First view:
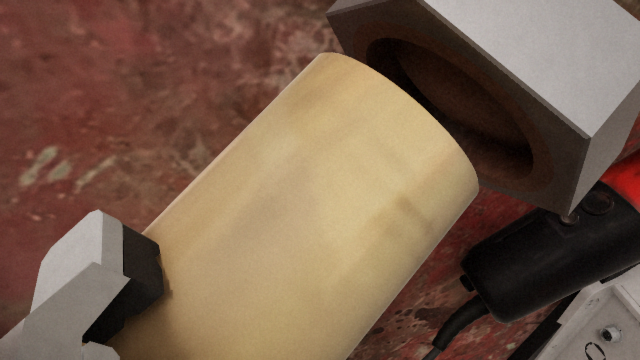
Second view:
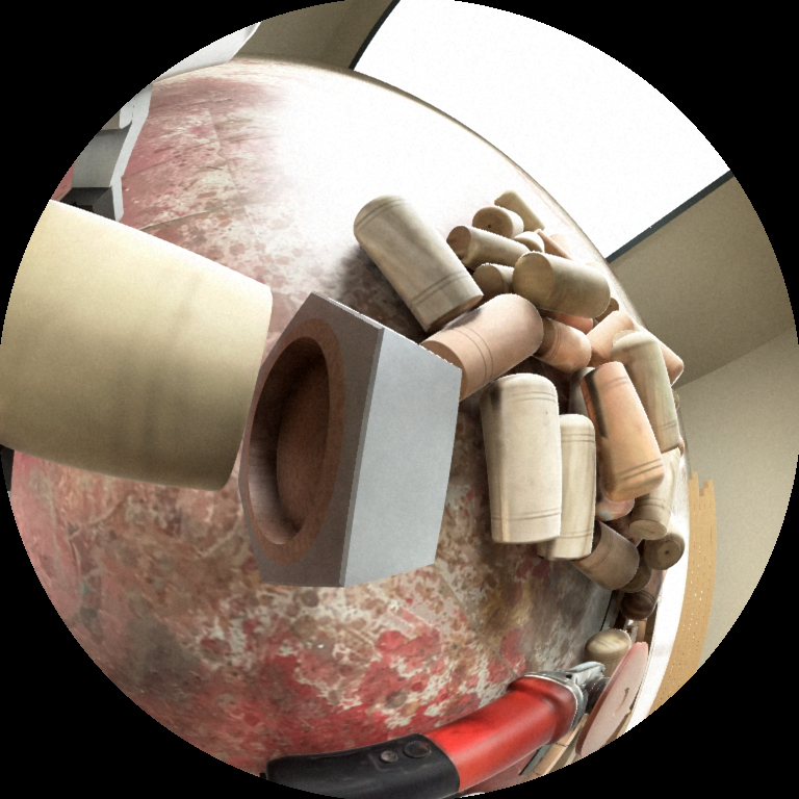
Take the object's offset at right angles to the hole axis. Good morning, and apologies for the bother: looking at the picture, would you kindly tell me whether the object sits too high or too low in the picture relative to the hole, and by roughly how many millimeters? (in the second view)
Too high, by 11 mm
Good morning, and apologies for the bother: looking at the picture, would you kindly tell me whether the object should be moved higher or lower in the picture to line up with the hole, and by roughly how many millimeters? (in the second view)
Lower, by 11 mm
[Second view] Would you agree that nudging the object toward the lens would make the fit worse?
No
